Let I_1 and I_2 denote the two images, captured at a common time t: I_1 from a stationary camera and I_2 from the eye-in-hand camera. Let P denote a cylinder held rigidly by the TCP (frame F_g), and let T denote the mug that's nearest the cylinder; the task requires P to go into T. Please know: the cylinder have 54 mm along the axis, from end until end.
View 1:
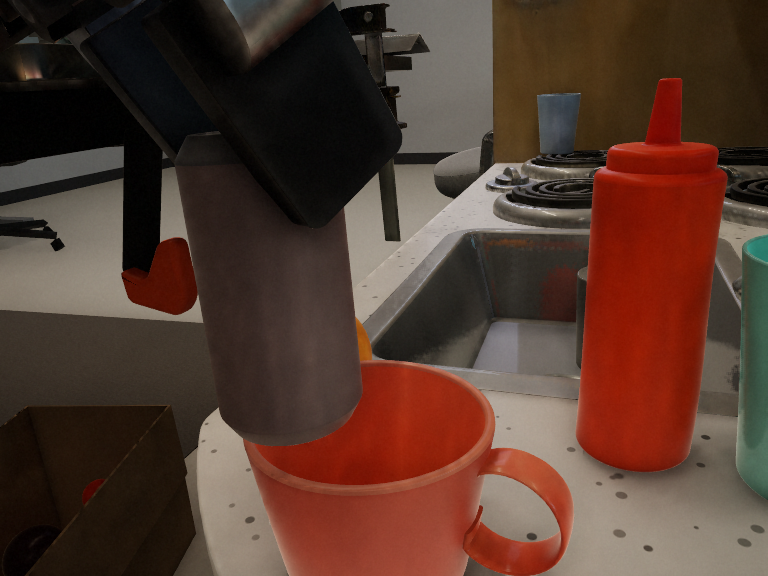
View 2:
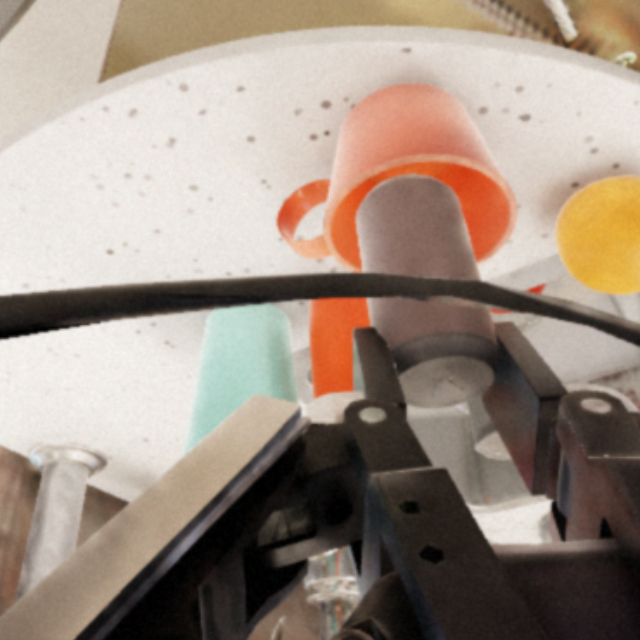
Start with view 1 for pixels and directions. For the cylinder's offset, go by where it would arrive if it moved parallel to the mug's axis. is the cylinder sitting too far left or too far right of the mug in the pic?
too far left

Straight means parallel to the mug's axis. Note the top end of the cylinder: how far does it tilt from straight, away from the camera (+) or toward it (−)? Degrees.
2°

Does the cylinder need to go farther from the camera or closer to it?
Farther from the camera, by 18.7 mm.

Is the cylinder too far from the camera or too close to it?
Too close to the camera, by 18.7 mm.
